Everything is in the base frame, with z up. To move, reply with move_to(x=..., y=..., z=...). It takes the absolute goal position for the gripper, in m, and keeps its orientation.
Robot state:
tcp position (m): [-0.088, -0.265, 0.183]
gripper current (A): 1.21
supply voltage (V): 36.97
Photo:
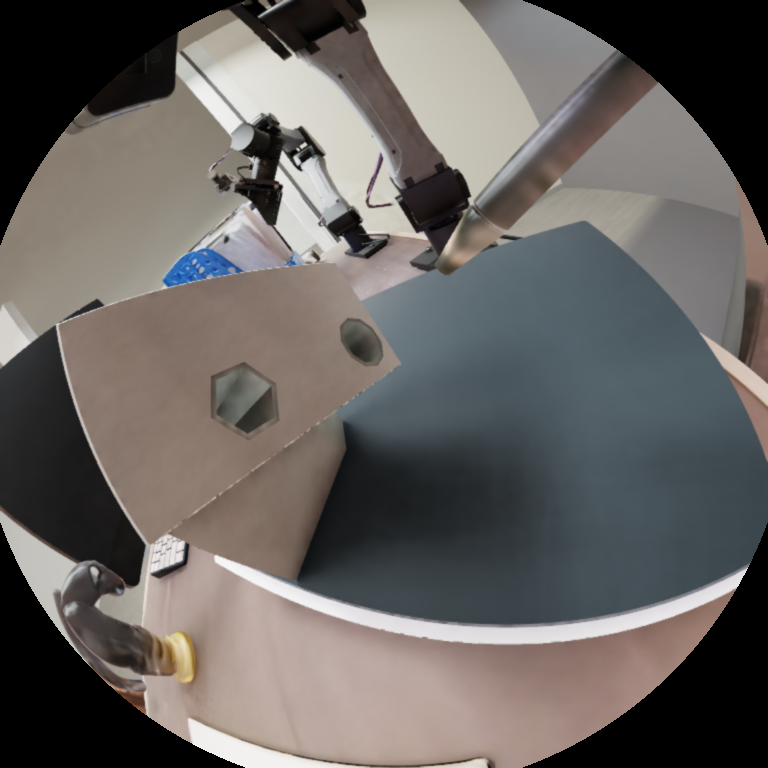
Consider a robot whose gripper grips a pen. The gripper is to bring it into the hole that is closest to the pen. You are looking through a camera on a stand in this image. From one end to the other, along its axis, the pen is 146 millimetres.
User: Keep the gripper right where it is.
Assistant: move_to(x=-0.088, y=-0.265, z=0.183)
